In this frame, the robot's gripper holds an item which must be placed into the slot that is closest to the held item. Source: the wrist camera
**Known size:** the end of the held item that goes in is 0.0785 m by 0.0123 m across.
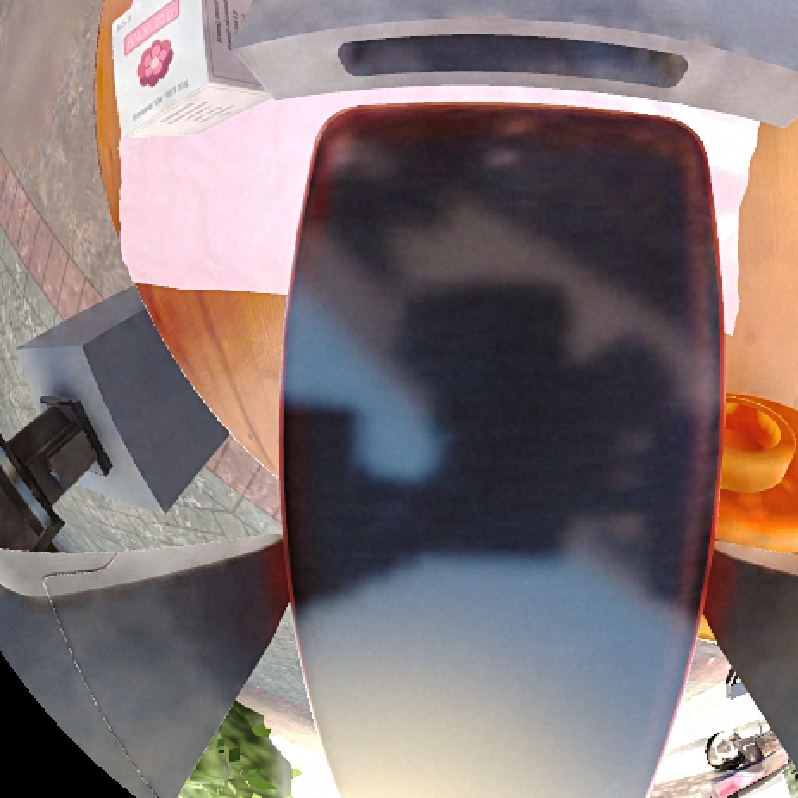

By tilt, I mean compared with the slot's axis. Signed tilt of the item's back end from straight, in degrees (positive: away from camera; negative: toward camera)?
-3.1°

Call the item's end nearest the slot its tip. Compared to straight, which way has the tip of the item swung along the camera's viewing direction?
Away from the camera

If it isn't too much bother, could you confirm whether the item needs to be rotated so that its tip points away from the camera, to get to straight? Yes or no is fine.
No

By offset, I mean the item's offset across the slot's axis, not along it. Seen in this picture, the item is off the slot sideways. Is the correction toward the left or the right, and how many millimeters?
Toward the left, 1 mm

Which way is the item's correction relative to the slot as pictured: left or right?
Left

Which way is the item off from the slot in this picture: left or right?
right

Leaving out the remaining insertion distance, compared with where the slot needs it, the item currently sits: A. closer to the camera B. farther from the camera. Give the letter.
A

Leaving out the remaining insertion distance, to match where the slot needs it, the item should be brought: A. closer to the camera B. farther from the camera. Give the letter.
B

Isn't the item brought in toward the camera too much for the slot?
Yes
